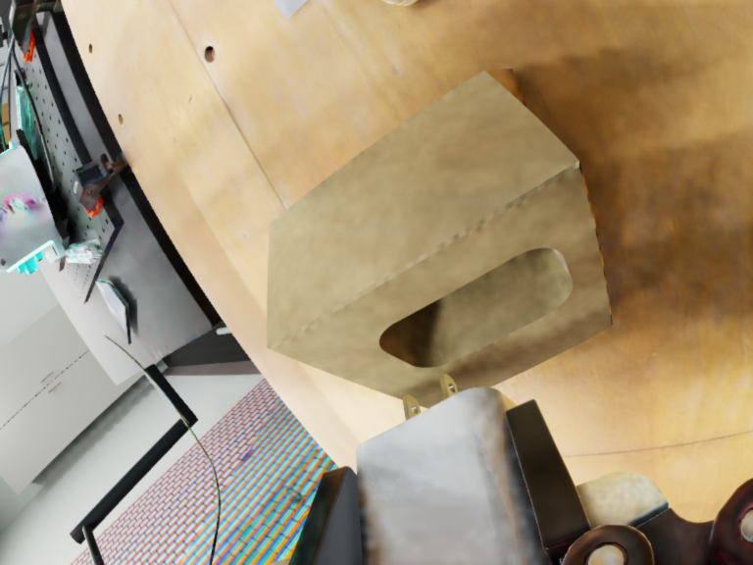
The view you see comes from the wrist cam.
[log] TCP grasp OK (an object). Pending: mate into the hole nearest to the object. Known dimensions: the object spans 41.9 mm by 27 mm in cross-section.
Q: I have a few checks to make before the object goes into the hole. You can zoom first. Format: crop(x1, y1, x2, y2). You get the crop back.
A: crop(290, 125, 730, 565)
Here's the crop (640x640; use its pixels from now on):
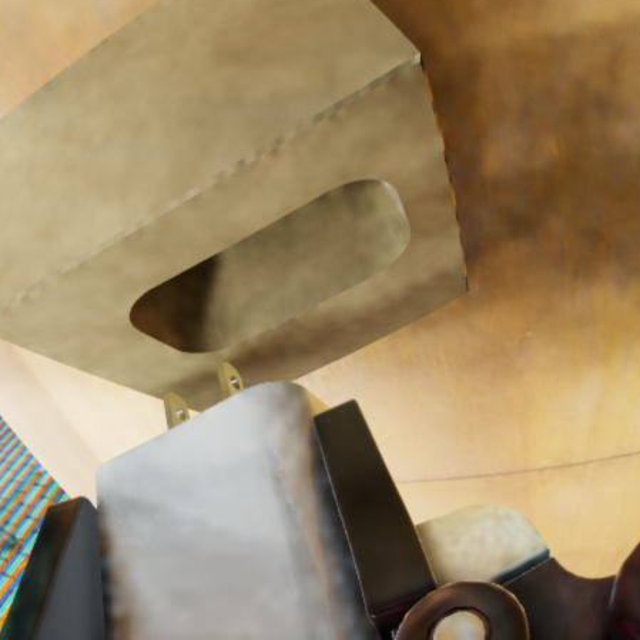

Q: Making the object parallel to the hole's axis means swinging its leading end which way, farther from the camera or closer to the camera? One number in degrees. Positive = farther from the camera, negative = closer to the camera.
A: -15

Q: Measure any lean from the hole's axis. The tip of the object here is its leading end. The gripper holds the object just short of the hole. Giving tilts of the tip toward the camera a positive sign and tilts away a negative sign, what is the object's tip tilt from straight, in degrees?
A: -15°
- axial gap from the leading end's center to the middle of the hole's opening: 1.5 mm
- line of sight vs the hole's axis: 62°
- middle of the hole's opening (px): [277, 281]

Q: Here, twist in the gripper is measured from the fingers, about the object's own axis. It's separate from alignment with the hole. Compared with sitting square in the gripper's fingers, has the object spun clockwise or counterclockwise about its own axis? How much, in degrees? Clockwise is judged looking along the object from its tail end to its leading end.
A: counterclockwise, 13°
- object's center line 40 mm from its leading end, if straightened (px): [250, 585]
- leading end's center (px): [200, 381]

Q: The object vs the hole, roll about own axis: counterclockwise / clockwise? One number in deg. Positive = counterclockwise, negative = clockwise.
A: 4

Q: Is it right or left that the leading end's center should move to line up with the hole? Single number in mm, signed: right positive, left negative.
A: 17.4

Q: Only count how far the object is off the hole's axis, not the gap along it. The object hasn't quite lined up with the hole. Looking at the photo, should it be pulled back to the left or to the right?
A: It should be pulled back to the right.
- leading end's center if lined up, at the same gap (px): [280, 290]

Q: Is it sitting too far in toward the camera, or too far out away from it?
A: Too far out away from it
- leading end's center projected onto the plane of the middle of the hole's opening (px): [198, 374]

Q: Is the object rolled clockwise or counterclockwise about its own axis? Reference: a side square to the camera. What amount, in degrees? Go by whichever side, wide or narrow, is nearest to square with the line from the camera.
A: counterclockwise, 29°
